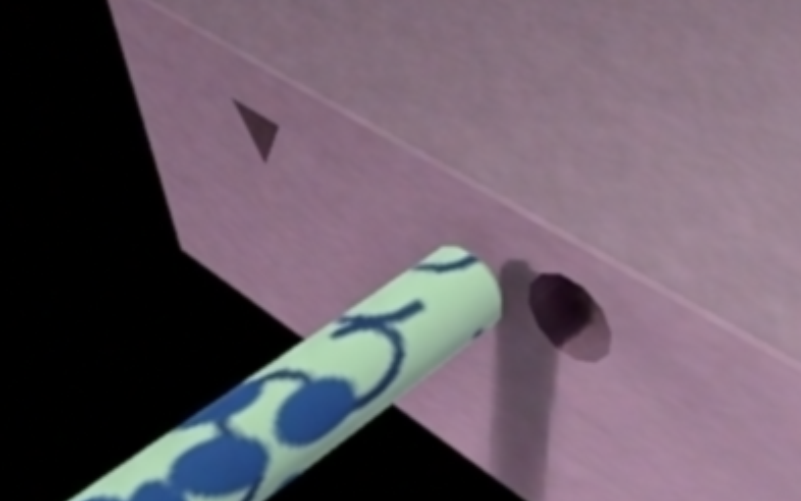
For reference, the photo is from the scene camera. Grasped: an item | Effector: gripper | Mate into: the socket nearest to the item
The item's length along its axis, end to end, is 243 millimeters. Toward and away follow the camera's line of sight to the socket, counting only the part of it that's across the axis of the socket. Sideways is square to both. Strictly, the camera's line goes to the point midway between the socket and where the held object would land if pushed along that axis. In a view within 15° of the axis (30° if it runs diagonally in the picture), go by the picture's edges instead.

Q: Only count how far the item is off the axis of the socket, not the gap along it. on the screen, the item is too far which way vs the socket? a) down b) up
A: b

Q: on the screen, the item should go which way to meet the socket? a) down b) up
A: a

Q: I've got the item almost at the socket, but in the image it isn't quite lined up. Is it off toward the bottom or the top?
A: top

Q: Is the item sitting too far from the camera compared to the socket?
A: No
